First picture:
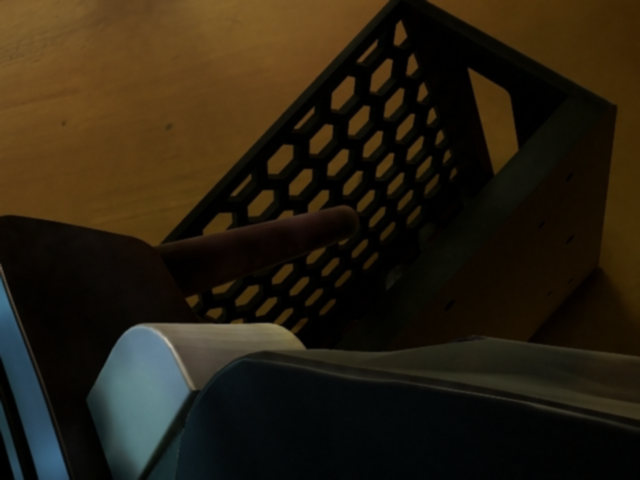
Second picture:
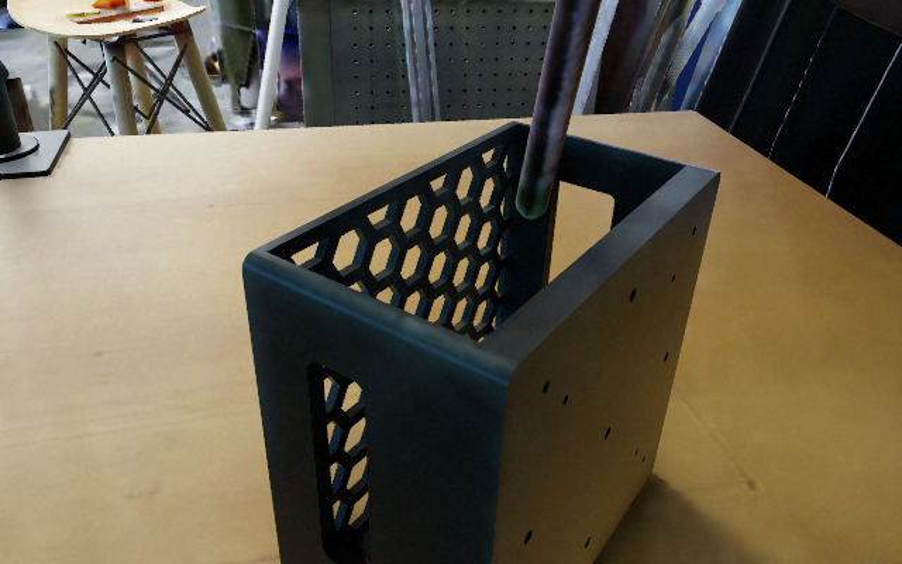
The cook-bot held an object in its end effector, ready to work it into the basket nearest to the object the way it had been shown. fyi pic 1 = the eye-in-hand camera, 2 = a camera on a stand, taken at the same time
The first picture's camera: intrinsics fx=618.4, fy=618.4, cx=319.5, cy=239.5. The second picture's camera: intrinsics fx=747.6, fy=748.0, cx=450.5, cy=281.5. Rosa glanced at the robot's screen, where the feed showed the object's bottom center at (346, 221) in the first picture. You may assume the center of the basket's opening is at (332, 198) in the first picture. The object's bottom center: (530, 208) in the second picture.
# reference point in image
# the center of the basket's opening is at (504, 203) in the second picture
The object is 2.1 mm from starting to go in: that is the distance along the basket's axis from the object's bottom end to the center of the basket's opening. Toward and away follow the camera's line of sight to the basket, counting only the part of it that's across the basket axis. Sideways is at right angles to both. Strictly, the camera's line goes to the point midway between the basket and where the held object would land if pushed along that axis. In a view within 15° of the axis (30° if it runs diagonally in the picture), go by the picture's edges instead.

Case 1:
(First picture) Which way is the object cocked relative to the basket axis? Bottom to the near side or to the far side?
far side
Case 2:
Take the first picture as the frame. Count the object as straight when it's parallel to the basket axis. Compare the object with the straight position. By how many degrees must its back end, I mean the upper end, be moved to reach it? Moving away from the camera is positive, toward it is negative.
+21°
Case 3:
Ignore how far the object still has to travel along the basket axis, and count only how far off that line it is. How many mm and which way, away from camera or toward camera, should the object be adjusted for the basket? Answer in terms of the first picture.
10.2 mm away from the camera.
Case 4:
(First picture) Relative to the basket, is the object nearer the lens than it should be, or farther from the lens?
Nearer
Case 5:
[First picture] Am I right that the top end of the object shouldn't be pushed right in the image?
No
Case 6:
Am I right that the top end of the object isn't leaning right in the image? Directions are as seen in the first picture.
Yes
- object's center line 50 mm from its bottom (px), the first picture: (263, 246)
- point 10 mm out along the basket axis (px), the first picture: (320, 183)
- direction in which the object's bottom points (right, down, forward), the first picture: [0.38, -0.13, 0.92]
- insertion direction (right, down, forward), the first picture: [0.36, 0.35, 0.87]
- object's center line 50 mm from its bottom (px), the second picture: (562, 72)
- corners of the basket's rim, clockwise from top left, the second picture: (265, 252), (517, 123), (686, 165), (480, 343)
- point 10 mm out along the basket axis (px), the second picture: (506, 170)
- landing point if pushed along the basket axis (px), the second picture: (529, 215)
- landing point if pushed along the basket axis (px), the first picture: (349, 224)
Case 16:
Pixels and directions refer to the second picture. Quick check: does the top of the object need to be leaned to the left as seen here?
Yes.
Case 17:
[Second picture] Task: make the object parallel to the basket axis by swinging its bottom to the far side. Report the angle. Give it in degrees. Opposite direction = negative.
-27
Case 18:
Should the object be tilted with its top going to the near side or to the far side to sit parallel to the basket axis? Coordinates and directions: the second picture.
far side
